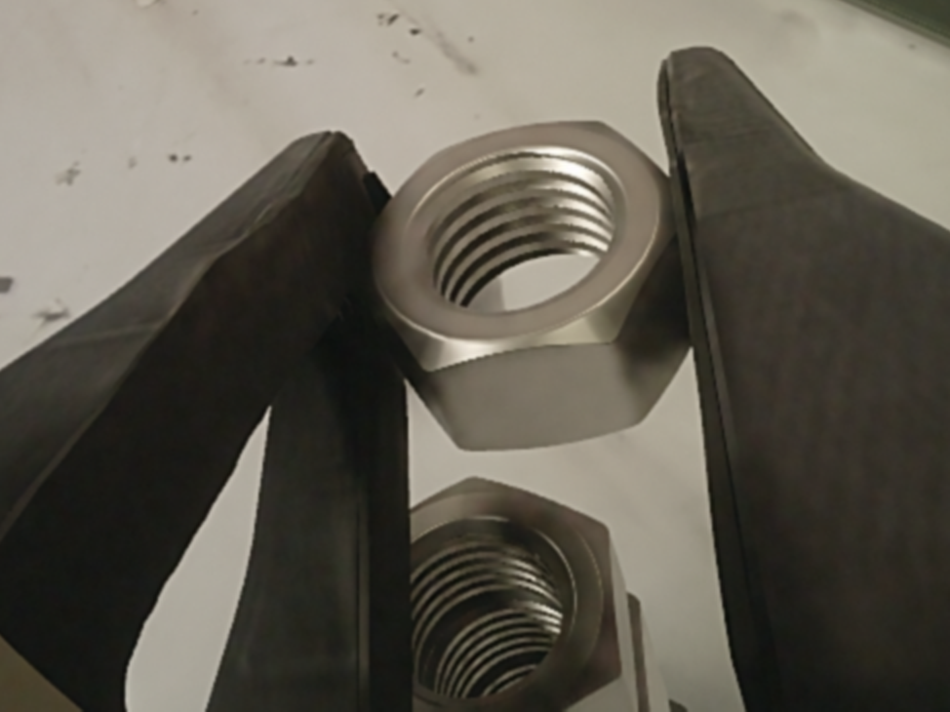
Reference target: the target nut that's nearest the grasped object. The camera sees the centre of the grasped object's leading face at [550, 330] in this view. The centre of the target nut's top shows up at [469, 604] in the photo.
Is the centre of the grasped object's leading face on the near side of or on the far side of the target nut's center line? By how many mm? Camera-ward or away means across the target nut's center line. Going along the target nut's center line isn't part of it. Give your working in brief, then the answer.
Leading end at [550, 330], target nut at [469, 604]
Gap along the axis ≈ 16.3 mm
Pushed straight on, it lands at [586, 442]
Its miss has a component of 106.4 px to the far side
Scale that way ≈ 10.17 px/mm
Offset = 106.4 / 10.17 = 10.5 mm
Answer: Far side, 10.5 mm
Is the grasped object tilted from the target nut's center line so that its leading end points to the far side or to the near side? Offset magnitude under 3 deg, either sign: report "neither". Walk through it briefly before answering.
If it were straight, the grasped object would be seen about 39° from end-on
It's seen about 43° from end-on
Its top leans 43 - 39 = 4° to the far side, so its leading end points to the near side
Answer: Near side
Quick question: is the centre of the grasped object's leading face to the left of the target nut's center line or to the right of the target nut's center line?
Right
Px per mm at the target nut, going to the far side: 10.8
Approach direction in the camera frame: [0.25, 0.65, 0.72]
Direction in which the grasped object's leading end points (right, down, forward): [0.28, 0.69, 0.67]
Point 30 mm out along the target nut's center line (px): [367, 397]
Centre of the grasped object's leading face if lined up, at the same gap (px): [418, 501]
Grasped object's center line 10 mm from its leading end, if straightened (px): [524, 250]
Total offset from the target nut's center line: 17.7 mm
